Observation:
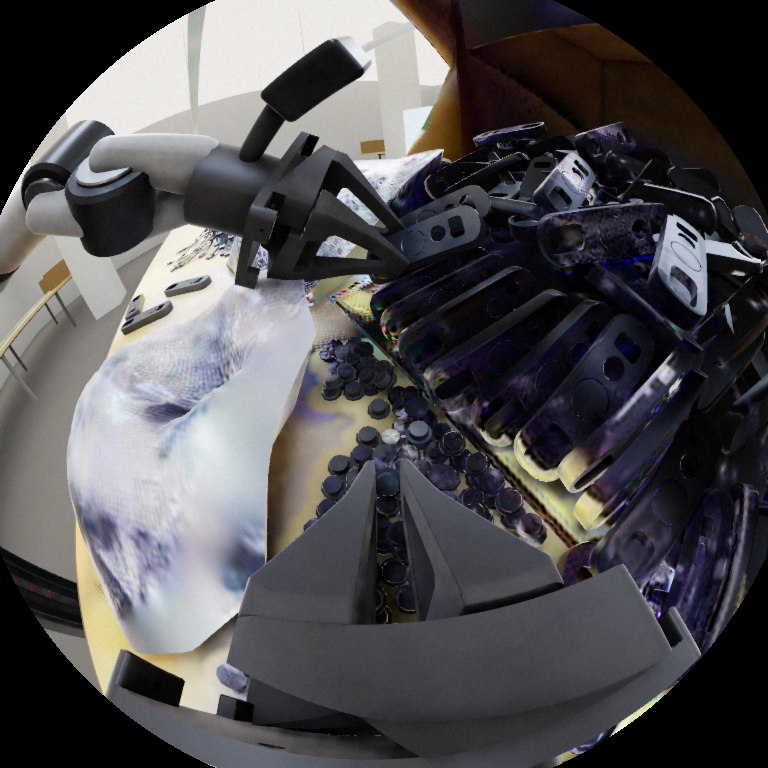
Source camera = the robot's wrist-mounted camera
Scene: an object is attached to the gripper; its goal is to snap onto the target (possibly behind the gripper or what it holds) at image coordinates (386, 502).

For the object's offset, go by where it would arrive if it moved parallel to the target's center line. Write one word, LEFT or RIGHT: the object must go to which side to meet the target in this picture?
LEFT
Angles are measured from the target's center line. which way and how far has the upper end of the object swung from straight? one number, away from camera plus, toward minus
-37°
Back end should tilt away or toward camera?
away
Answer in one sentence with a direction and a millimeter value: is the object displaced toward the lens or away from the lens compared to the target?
It is displaced 6.5 mm away from the lens.
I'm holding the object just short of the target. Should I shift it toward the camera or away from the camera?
I should shift it toward the camera.
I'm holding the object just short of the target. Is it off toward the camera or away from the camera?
It's off away from the camera.
